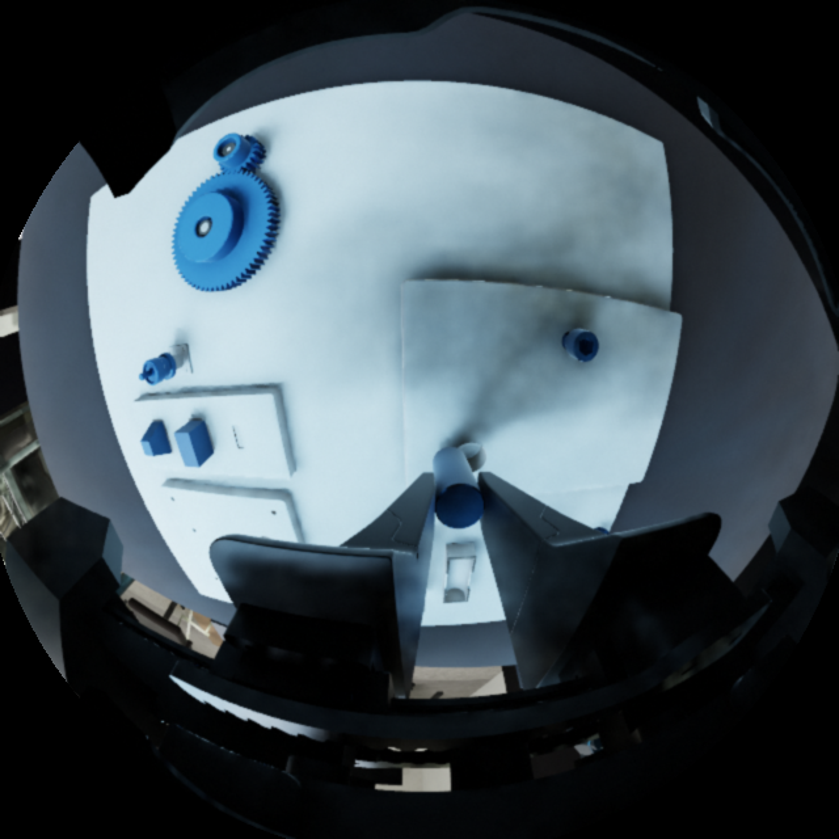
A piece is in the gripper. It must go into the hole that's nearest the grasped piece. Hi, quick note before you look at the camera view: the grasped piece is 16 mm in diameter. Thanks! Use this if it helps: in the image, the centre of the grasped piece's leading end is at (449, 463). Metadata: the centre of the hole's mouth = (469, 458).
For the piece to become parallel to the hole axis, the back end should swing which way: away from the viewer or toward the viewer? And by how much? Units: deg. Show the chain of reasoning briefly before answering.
Leading end at (449, 463)
30 mm back along its center line: (455, 486)
If it were straight, that would be at (457, 503)
The difference has a component of 16.0 px toward the viewer
At about 2.05 px/mm, that's 16.0 / 2.05 = 7.8 mm
Its back end leans asin(7.8 / 30) = 15° that way, so its leading end points away from the viewer
Answer: Away, 15°

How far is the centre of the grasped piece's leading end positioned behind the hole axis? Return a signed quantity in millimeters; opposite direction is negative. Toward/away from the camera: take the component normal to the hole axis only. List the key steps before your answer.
Leading end at (449, 463), hole at (469, 458)
Gap along the axis ≈ 4.4 mm
Pushed straight in, it lands at (448, 458)
Its miss has a component of 5.2 px toward the viewer
Scale that way ≈ 1.76 px/mm
Offset = 5.2 / 1.76 = 3.0 mm
Answer: -3.0

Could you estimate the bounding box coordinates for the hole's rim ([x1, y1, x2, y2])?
[452, 443, 486, 472]

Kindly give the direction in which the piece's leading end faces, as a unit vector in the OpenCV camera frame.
[0.03, -0.15, 0.99]

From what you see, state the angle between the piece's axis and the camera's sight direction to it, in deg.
17°

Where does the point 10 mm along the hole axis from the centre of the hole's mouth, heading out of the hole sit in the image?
(472, 469)
